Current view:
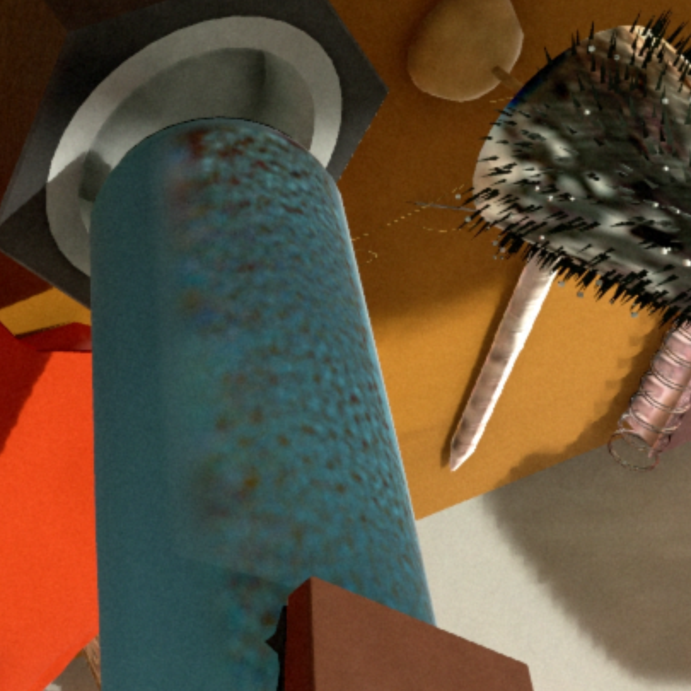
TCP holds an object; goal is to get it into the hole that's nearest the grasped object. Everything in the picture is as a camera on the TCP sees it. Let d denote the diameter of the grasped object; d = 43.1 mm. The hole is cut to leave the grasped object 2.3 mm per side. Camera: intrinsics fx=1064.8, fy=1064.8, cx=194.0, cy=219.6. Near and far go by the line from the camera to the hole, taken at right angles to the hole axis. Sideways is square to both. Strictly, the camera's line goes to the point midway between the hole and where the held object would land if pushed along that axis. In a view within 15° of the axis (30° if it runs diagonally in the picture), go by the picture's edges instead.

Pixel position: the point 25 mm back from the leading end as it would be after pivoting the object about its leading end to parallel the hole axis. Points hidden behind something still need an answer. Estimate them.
(284, 295)
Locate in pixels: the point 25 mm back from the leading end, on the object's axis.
(226, 309)
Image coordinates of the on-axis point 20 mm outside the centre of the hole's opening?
(254, 231)
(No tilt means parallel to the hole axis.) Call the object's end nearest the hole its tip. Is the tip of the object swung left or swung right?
It's swung right.
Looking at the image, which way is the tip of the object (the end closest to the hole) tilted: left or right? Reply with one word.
right
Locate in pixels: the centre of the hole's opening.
(201, 163)
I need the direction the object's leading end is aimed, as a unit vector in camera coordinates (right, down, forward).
[-0.07, -0.70, 0.71]
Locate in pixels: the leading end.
(212, 201)
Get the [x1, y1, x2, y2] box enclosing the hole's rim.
[78, 47, 314, 265]
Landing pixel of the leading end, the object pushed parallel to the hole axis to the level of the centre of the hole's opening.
(187, 168)
